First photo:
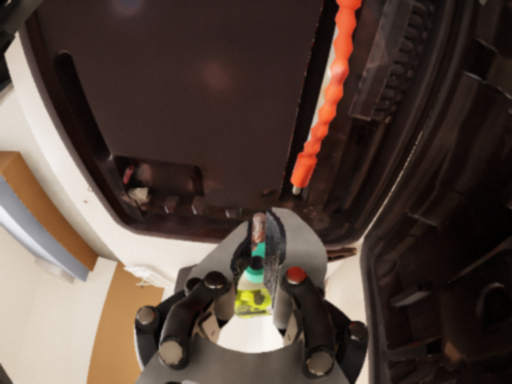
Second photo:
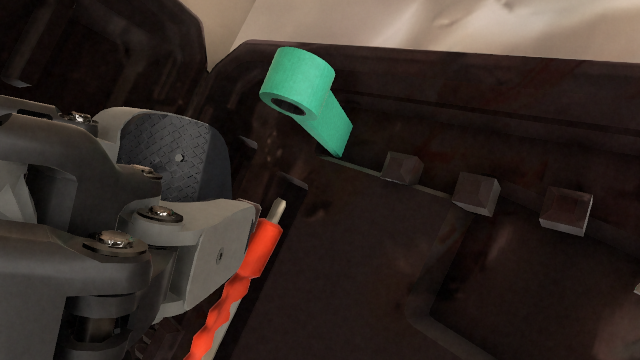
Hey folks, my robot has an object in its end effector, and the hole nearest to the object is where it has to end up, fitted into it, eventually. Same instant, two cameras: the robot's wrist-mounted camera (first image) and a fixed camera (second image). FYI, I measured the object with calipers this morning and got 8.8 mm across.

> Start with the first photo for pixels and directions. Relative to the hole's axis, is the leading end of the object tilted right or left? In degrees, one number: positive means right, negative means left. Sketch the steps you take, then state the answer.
Leading end at (259, 238)
20 mm back along its center line: (259, 216)
If it were straight, that would be at (259, 219)
The difference has a component of 0.3 px right
At about 1.83 px/mm, that's 0.3 / 1.83 = 0.2 mm
Its rear end leans asin(0.2 / 20) = 1° that way, so its leading end points left
Answer: -1
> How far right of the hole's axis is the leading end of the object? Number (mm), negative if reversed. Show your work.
Leading end at (259, 238), hole at (256, 262)
Gap along the axis ≈ 33.6 mm
Pushed straight in, it lands at (259, 260)
Its miss has a component of 2.8 px right
Scale that way ≈ 1.35 px/mm
Offset = 2.8 / 1.35 = 2.1 mm
Answer: +2.1
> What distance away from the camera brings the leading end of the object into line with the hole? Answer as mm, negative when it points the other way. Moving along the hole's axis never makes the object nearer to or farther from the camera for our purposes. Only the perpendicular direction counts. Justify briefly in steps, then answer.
The first photo: leading end at (259, 238), hole at (256, 262)
The second photo: leading end at (249, 201), hole at (288, 107)
Let g be the gap along the axis, d the offset away from the first photo's camera, and s the offset to the right in the first photo
s ≈ 2.0 mm
In the first photo it looks 15.0 mm out along the axis: 0.4 g + 0.91 d - 0.01 s = 15.0
In the second photo it looks 33.2 mm out along the axis: 0.97 g + 0.18 d + 0.19 s = 33.2
Solving: g = 33.5 mm, d = 1.8 mm
Answer: -1.8
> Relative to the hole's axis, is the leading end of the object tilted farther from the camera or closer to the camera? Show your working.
If it were straight, the object would be seen about 30° from end-on
It's seen about 37° from end-on
Its rear end leans 37 - 30 = 7° farther from the camera, so its leading end points closer to the camera
Answer: closer
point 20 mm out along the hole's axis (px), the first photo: (256, 250)
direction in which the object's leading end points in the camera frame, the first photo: [0.00, 0.75, 0.66]
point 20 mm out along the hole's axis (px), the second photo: (265, 162)
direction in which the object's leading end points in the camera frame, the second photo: [0.30, -0.95, 0.04]
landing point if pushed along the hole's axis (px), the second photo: (287, 108)
